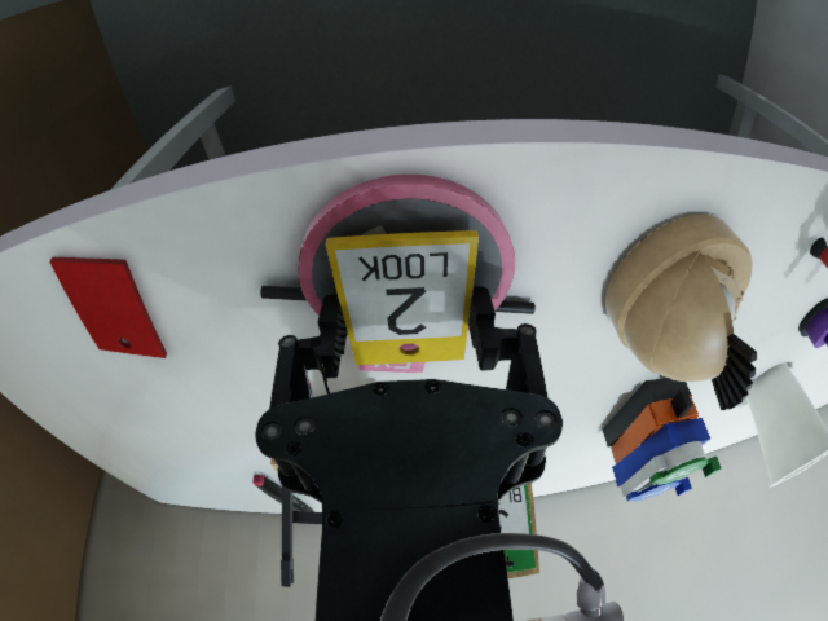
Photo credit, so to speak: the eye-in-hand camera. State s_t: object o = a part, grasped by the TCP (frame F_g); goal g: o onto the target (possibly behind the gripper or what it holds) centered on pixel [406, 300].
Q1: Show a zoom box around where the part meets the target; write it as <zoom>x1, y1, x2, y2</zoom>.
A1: <zoom>200, 90, 650, 540</zoom>
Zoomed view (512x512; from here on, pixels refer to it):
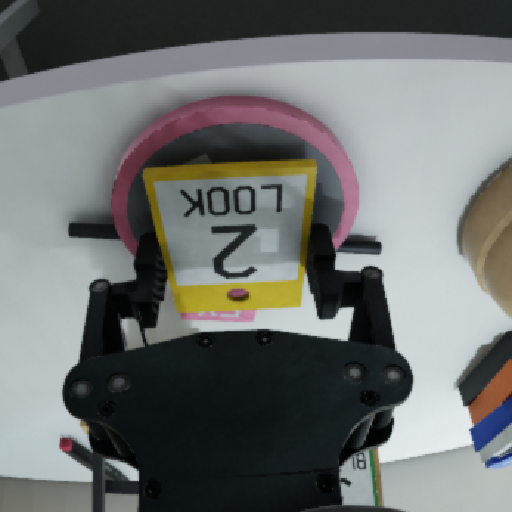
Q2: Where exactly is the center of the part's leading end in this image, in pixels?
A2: (234, 244)
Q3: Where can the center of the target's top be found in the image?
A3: (234, 239)
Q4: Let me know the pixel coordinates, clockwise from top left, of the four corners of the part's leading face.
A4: (144, 167), (315, 158), (299, 299), (177, 305)
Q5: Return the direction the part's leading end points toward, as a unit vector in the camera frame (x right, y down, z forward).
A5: [-0.04, -0.75, 0.66]
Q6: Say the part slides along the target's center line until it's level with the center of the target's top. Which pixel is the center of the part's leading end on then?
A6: (233, 228)
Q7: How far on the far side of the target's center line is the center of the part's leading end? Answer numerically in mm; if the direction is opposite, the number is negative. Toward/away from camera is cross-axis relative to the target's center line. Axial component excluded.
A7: -6.1
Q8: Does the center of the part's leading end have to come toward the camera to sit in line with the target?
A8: No
